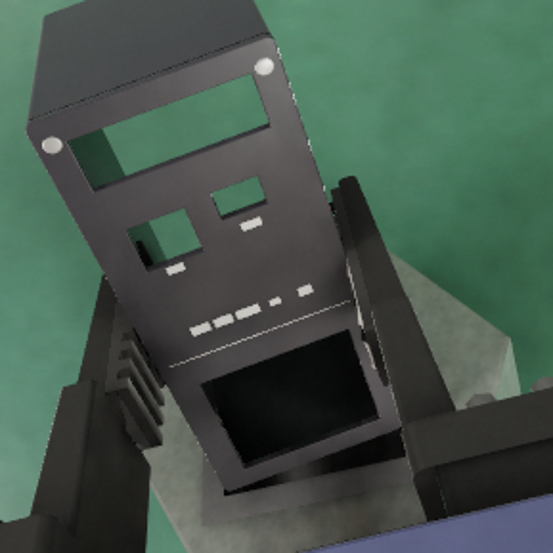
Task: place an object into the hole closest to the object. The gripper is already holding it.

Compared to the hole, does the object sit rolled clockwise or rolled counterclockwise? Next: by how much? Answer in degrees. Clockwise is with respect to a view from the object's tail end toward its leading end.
8 degrees counterclockwise
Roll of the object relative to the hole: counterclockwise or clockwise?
counterclockwise
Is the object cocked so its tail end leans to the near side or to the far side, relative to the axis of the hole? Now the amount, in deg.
1 degree to the far side
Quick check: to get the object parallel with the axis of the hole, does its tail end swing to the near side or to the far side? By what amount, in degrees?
1 degree to the near side
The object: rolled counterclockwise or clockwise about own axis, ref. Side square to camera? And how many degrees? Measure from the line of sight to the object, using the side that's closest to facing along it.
6 degrees clockwise
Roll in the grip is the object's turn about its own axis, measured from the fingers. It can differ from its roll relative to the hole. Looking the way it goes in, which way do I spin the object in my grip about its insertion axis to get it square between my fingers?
Clockwise
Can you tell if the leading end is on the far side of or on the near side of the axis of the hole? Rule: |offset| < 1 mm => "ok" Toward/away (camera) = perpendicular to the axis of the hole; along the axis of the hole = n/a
ok
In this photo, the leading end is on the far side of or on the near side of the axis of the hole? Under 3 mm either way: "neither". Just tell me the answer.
neither
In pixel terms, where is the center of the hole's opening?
[307, 384]
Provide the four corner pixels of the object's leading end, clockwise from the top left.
[200, 339], [344, 286], [403, 427], [226, 493]
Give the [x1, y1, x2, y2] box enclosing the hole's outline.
[221, 290, 416, 496]
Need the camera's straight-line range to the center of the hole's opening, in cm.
19.5 cm
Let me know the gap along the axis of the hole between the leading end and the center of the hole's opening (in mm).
4.5
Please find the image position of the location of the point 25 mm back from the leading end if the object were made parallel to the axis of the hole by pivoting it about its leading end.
[260, 307]
